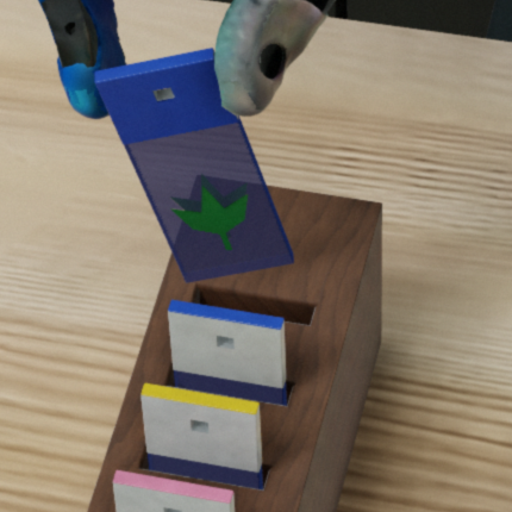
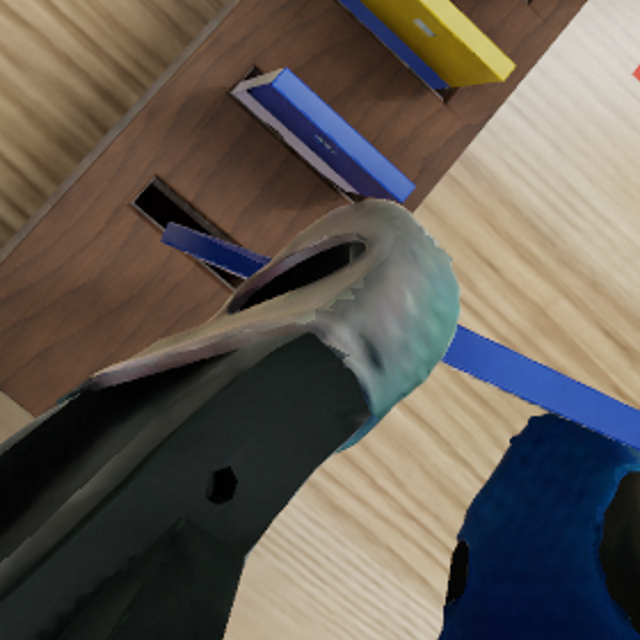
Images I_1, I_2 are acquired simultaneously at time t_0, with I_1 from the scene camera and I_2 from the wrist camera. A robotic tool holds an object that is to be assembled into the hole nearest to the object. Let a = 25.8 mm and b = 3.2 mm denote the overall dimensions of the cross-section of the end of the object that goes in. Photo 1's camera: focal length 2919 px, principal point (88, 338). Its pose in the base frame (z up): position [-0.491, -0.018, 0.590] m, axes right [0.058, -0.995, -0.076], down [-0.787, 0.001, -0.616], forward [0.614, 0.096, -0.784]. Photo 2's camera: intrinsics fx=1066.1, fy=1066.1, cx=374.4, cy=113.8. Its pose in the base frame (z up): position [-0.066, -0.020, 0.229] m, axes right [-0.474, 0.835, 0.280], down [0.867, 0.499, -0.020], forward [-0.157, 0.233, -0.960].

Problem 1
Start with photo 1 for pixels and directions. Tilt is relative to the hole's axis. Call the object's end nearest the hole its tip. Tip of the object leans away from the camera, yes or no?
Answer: Yes
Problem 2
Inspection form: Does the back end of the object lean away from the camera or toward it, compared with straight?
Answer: The back end leans 3° toward the camera.
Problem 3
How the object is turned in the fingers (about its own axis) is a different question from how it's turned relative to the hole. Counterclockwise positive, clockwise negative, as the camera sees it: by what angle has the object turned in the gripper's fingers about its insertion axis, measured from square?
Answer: 15°
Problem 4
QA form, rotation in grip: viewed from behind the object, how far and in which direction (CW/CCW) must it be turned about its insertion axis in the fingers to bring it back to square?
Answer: 15° CW
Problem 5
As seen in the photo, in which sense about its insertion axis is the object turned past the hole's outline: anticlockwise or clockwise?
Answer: anticlockwise
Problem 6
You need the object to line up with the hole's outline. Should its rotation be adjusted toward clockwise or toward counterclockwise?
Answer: It should be adjusted toward clockwise.
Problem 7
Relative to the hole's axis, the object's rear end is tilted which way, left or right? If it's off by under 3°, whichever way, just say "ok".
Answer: left
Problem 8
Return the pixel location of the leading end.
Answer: (239, 268)
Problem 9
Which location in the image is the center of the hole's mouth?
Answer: (254, 304)
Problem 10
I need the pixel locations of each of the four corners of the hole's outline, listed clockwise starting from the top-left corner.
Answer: (197, 284), (317, 303), (311, 324), (191, 305)
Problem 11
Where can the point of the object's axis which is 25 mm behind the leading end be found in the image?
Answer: (212, 205)
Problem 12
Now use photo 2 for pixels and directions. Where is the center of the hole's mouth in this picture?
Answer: (209, 247)
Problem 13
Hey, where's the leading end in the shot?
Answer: (238, 264)
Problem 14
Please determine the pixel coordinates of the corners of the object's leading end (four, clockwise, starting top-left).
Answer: (168, 221), (312, 286), (303, 305), (159, 241)
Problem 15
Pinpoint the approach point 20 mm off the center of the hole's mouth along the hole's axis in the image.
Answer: (228, 260)
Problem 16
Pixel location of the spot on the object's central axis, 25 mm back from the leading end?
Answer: (308, 292)
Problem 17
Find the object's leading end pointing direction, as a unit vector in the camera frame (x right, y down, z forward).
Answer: [-0.48, -0.02, 0.88]
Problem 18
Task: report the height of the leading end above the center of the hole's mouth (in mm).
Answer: 13
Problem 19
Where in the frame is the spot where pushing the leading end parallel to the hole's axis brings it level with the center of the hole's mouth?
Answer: (225, 255)
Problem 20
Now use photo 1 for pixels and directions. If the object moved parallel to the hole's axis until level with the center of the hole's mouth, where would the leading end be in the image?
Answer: (241, 304)
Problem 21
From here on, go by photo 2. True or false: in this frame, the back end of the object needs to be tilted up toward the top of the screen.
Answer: True
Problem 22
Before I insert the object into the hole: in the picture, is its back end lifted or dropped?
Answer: Dropped
